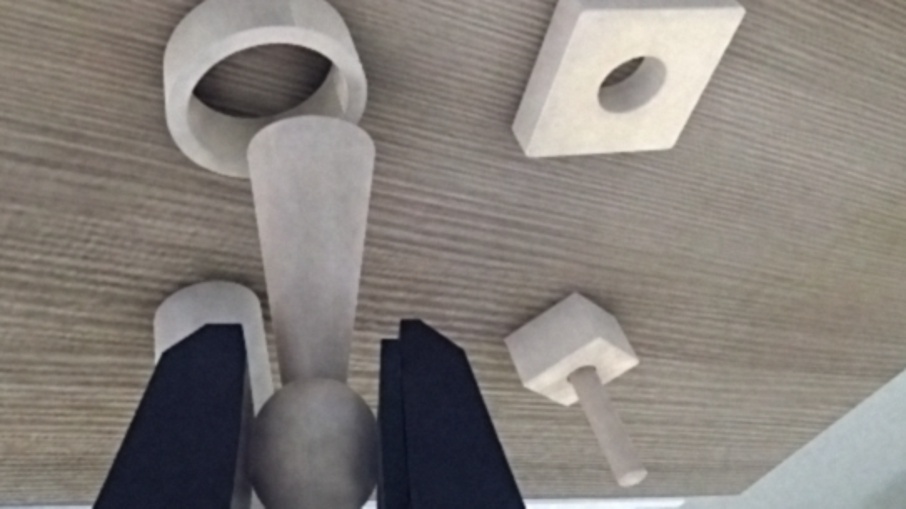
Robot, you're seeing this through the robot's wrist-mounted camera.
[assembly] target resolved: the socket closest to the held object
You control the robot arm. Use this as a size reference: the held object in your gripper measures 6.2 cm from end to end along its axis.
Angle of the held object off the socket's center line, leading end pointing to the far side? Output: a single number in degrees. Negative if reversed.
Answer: -9.2
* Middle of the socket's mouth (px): (269, 108)
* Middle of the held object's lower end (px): (311, 151)
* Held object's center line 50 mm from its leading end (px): (314, 435)
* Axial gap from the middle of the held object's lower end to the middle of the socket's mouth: 0.0138 m
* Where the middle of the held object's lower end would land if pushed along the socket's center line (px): (299, 103)
